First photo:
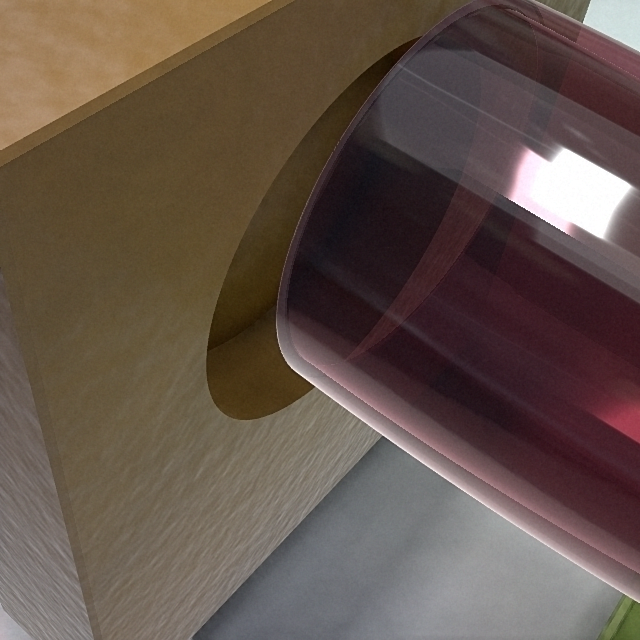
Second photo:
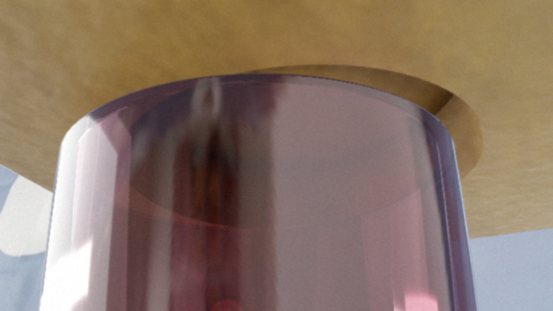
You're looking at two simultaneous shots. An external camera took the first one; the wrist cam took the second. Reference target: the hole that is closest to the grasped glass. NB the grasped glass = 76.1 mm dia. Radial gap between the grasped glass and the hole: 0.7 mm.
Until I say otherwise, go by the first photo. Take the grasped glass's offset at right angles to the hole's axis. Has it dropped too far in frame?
No

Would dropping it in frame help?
Yes

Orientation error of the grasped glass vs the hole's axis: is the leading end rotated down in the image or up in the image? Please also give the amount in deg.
1° up

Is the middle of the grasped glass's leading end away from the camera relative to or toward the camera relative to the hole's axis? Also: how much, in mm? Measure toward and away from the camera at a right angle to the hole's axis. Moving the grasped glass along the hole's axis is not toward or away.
3.8 mm away

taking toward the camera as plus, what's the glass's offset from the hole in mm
-3.8 mm

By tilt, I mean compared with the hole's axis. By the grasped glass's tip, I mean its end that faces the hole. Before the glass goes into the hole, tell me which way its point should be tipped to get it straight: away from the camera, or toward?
Toward

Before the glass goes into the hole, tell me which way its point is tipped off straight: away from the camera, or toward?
Away
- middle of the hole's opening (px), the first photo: (356, 240)
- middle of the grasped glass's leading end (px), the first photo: (420, 199)
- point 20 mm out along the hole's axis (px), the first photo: (447, 297)
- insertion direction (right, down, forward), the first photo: [-0.77, -0.53, 0.35]
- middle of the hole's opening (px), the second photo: (301, 170)
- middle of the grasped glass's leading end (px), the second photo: (259, 175)
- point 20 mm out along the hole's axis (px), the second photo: (306, 258)
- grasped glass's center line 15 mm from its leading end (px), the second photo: (260, 248)
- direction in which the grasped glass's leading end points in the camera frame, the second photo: [-0.02, -0.91, 0.41]
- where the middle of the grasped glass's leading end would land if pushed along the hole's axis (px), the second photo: (258, 153)
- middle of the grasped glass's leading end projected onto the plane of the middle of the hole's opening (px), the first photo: (397, 186)

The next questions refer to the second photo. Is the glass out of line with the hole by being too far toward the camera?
Yes

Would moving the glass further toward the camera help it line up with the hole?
No
